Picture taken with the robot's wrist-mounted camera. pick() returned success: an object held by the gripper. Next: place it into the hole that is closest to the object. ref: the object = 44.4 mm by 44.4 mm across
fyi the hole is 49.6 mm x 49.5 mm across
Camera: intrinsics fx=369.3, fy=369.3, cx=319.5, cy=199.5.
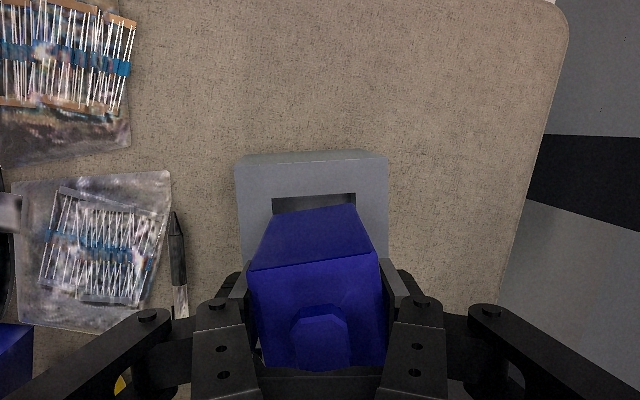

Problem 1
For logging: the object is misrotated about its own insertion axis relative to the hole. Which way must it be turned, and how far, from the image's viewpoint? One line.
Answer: clockwise 6 degrees
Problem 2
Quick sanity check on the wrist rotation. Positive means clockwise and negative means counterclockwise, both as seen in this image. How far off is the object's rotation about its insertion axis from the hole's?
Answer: -6°
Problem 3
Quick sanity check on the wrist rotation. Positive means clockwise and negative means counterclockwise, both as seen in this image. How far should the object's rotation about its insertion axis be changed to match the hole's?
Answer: 6°
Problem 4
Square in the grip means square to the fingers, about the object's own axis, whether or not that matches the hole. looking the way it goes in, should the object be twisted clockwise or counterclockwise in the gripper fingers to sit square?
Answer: clockwise
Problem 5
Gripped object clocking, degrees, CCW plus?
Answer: +8°
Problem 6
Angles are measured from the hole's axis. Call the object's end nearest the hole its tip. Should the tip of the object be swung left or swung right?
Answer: It should be swung left.
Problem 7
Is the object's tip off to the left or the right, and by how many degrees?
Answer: The right, 6°
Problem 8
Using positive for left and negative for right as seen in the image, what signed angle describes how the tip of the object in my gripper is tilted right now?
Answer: -6°
